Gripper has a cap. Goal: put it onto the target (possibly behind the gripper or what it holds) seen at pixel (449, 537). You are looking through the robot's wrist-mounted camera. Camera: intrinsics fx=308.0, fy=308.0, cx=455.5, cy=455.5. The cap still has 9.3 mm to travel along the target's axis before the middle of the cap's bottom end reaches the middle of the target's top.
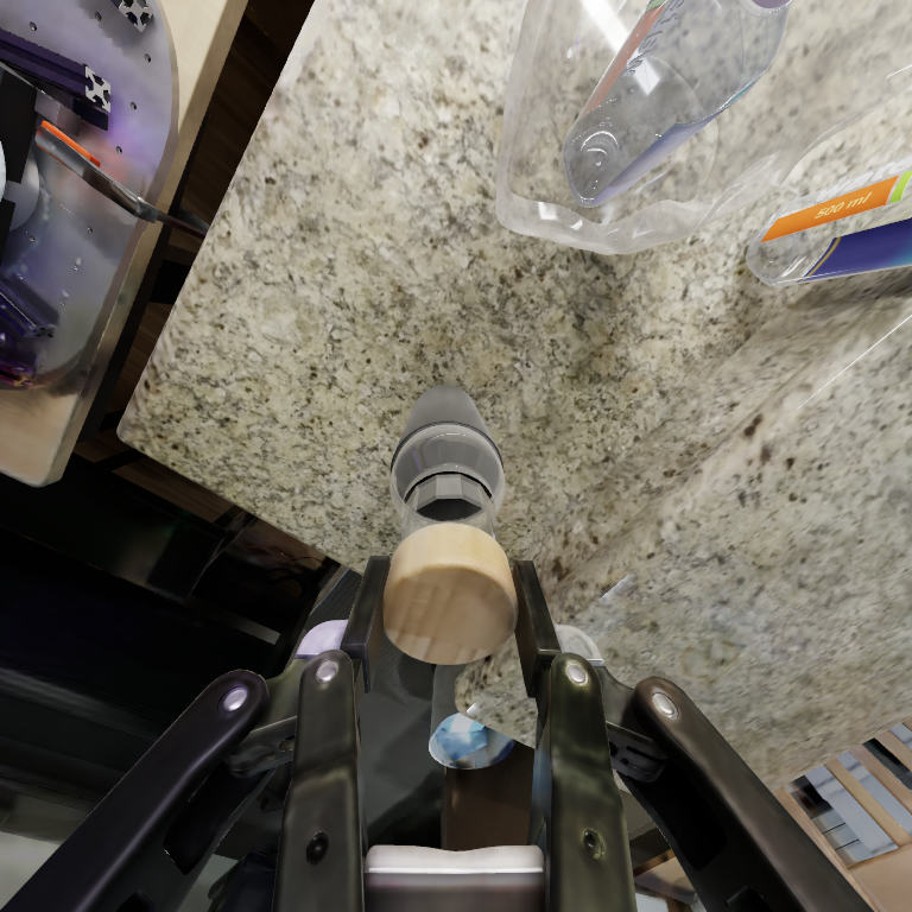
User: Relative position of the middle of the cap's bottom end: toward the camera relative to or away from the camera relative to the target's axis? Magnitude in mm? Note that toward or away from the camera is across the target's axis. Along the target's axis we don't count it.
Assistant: 10 mm away
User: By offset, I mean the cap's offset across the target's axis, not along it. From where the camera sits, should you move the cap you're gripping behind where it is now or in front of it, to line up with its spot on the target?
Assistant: In front
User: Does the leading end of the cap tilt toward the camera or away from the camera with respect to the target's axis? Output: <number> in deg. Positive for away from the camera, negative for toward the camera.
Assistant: -1
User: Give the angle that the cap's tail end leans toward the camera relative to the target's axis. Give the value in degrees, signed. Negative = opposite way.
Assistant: -1
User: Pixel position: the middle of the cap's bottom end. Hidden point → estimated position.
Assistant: (449, 572)
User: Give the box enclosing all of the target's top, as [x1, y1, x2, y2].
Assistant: [400, 494, 498, 576]
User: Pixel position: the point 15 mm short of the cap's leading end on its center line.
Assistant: (449, 600)
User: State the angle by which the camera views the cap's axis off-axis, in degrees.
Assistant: 42
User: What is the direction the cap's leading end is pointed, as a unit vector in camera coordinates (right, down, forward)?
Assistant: [-0.02, -0.37, 0.93]
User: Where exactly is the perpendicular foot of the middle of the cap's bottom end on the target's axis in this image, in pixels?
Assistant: (450, 551)
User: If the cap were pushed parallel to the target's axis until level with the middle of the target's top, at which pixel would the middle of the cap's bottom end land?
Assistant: (449, 557)
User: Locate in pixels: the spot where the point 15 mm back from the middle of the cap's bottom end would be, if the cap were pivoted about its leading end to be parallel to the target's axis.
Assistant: (450, 600)
